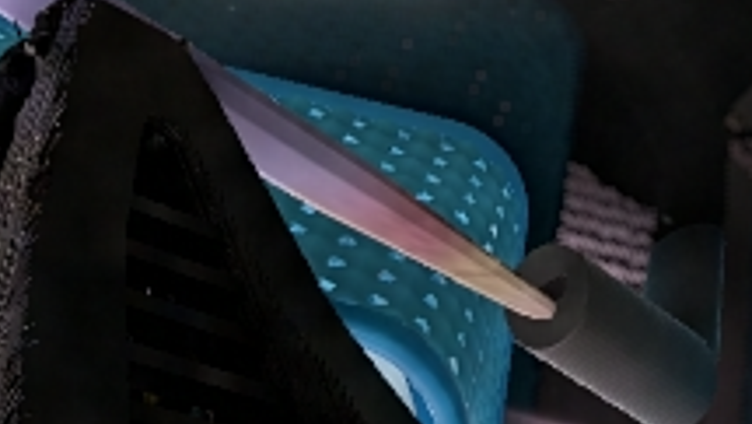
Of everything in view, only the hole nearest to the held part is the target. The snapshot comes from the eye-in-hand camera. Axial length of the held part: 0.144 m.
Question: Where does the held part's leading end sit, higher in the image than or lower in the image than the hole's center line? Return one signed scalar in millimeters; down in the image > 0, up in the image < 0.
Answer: 1.9
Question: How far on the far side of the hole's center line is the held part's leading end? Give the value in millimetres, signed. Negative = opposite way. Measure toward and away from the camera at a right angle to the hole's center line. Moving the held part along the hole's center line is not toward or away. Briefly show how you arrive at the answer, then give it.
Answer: Leading end at x=549, y=315, hole at x=545, y=295
Gap along the axis ≈ 1.6 mm
Pushed straight in, it lands at x=556, y=320
Its miss has a component of 21.1 px towards the camera
Scale that way ≈ 5.85 px/mm
Offset = 21.1 / 5.85 = 3.6 mm
Final answer: -3.6
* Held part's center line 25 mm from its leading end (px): x=424, y=236
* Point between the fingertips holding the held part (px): x=92, y=40
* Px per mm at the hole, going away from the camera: 5.7
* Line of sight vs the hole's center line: 43°
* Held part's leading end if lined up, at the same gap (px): x=538, y=290
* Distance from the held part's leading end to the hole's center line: 4.1 mm
